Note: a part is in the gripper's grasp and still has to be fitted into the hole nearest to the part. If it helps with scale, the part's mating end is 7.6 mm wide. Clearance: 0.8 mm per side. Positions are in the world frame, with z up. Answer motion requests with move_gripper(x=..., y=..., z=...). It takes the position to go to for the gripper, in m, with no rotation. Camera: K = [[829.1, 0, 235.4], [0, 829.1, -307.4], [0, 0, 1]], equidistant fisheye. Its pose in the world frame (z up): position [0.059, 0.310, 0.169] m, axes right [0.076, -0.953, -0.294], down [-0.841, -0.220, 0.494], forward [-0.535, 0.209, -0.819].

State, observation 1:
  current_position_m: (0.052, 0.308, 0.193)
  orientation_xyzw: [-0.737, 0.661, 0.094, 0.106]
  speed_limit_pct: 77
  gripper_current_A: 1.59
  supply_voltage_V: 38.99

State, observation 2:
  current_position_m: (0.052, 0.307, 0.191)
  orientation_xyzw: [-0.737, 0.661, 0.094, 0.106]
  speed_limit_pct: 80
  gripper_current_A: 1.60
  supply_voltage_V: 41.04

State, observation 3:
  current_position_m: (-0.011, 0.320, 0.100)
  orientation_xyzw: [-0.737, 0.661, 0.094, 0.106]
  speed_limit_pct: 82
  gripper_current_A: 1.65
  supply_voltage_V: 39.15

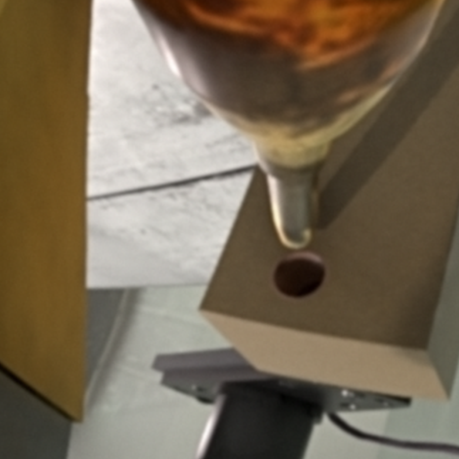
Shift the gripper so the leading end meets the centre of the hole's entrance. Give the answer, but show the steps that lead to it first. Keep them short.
Now at (-0.011, 0.320, 0.100)
Move by (0.000, -0.002, 0.007)
x: -0.011 + 0.000 = -0.011
y: 0.320 - 0.002 = 0.318
z: 0.100 + 0.007 = 0.107
=> move_gripper(x=-0.011, y=0.318, z=0.107)
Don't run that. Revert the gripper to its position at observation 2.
move_gripper(x=0.052, y=0.307, z=0.191)
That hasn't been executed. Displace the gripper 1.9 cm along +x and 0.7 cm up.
move_gripper(x=0.008, y=0.320, z=0.107)
